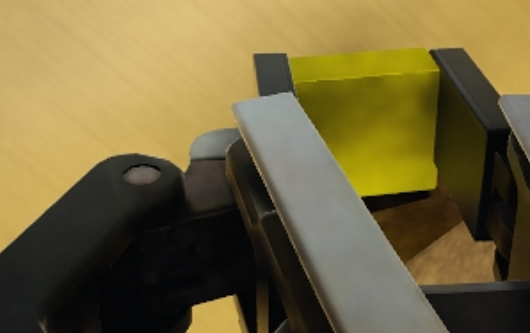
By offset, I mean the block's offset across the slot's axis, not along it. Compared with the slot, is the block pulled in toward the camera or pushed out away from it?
Pulled in

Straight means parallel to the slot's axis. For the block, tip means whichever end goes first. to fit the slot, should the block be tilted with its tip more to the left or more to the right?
right

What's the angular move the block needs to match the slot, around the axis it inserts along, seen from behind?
2.7 degrees clockwise

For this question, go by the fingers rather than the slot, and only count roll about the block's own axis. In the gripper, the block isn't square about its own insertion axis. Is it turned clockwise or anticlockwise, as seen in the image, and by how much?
anticlockwise, 5.8°
